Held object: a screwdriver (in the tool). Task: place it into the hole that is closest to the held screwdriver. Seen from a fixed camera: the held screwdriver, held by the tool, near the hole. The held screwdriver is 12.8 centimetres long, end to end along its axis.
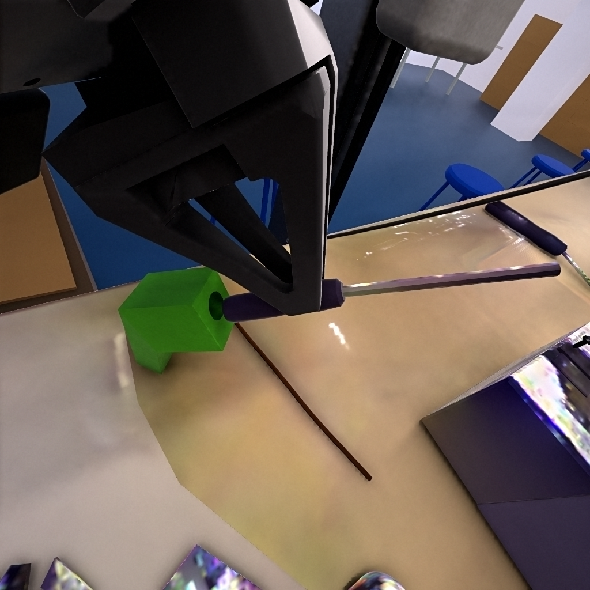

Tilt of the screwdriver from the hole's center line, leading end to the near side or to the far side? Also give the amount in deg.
3 degrees to the far side
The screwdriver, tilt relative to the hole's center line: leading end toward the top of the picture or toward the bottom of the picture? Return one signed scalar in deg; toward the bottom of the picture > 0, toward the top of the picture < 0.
4
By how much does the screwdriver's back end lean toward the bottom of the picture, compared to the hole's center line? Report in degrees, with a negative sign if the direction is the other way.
-4
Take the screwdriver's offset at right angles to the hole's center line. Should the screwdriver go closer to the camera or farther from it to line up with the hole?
Farther
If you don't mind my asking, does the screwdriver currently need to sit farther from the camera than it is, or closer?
farther
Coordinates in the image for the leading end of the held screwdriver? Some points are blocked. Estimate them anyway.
(227, 309)
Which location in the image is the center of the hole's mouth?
(216, 305)
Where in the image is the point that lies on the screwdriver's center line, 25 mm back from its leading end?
(275, 303)
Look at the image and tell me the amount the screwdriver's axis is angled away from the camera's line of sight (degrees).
58
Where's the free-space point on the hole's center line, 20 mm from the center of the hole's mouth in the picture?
(254, 303)
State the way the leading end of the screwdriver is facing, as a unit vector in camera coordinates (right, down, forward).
[-0.94, 0.14, 0.32]
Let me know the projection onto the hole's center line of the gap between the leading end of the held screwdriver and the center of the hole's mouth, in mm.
6.7
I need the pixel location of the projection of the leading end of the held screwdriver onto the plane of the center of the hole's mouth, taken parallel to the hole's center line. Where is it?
(214, 310)
